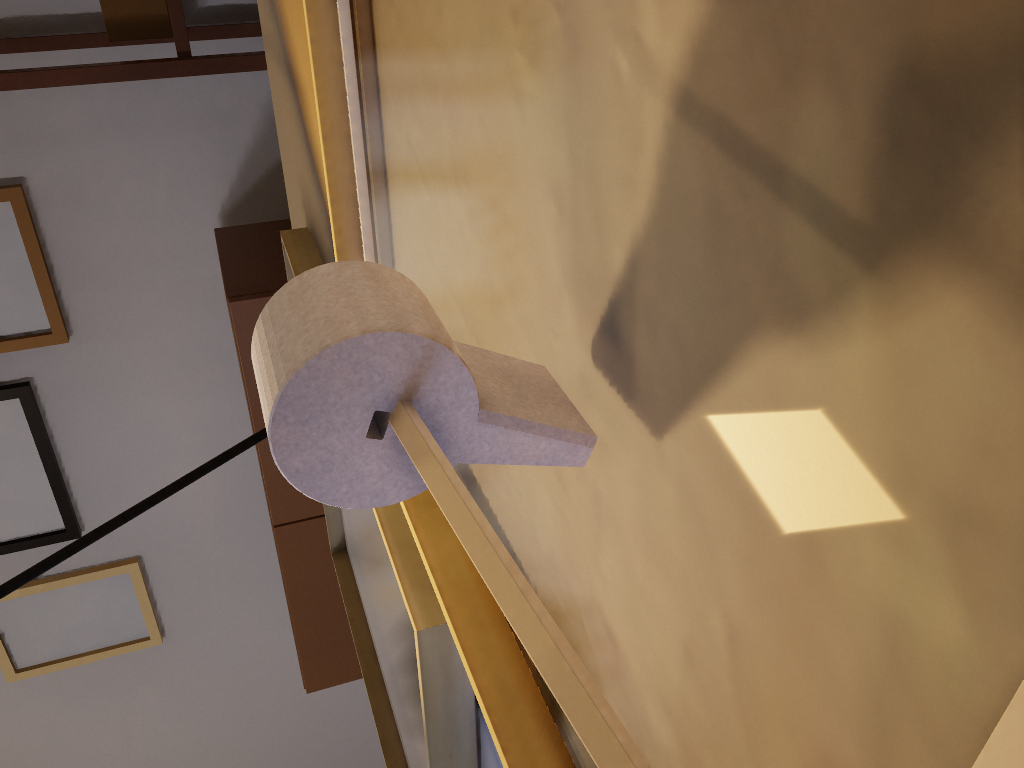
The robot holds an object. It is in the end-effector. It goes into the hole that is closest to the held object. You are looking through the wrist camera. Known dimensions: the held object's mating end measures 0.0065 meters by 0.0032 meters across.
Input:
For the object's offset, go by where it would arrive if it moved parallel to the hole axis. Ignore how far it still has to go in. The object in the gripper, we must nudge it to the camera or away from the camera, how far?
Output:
Away from the camera, 1.4 mm.
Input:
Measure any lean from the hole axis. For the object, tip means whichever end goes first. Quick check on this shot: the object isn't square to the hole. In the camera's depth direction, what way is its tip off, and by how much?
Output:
Toward the camera, 2°
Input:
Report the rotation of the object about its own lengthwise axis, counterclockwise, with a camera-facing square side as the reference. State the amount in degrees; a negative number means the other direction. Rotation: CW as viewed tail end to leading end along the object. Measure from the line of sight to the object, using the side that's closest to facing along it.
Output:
35
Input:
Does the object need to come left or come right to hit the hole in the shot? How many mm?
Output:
Left, 5.3 mm
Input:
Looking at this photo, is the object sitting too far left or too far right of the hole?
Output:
It's sitting too far right.
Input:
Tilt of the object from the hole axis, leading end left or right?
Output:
left
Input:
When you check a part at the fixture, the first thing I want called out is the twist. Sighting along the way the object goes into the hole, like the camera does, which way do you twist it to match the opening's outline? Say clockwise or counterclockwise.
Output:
counterclockwise
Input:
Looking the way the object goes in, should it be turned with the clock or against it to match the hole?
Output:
Against it
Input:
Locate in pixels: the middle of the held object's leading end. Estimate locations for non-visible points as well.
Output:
[399, 412]
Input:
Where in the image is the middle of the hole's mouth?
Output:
[378, 425]
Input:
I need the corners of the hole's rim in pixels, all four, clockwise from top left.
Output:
[374, 410], [392, 412], [382, 440], [365, 438]
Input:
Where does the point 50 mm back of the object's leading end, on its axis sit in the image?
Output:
[496, 559]
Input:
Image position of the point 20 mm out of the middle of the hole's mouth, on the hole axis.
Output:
[400, 479]
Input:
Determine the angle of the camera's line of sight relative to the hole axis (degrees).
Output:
36 deg
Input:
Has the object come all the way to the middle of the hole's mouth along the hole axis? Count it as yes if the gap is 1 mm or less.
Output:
yes
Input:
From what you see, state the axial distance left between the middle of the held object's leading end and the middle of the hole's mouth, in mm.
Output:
0.5 mm
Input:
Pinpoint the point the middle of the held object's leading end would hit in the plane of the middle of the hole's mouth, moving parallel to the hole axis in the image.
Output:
[399, 411]
